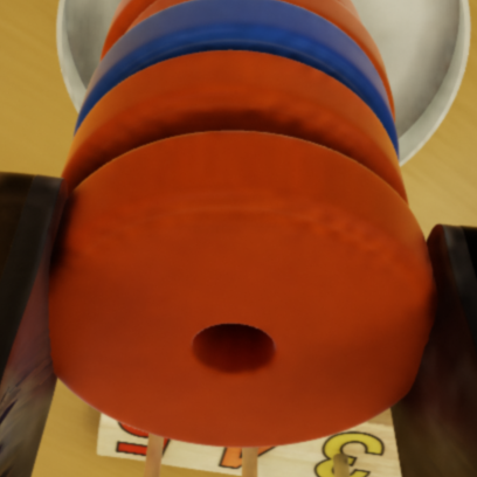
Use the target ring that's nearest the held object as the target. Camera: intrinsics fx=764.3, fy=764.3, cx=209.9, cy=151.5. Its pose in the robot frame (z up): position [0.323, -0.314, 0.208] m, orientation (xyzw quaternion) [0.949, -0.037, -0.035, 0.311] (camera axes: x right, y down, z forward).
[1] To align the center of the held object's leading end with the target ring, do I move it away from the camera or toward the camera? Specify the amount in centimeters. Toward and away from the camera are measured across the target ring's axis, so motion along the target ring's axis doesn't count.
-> 0.02 cm away
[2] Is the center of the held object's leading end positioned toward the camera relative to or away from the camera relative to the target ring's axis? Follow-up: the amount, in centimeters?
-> 0.02 cm toward
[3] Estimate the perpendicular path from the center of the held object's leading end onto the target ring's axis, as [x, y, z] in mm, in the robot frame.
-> [-0.6, -0.2, 0.0]
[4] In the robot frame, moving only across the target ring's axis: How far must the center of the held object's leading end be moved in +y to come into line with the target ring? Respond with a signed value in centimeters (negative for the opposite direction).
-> -0.02
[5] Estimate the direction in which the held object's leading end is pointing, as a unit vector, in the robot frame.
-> [0.01, 0.07, -1.00]
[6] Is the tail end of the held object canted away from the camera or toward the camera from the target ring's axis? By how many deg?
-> 4.2° away
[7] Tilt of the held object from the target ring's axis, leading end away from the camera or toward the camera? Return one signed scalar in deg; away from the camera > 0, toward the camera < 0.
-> -4.2
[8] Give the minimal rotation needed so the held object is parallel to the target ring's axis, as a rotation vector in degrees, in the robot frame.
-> [-4, 1, 0]
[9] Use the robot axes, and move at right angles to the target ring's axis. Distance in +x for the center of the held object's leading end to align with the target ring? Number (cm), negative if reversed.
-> -0.06
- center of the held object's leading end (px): [235, 267]
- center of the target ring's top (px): [229, 249]
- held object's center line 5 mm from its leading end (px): [234, 307]
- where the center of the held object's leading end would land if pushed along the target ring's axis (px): [235, 247]
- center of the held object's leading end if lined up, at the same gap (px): [229, 269]
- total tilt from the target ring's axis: 4.2°
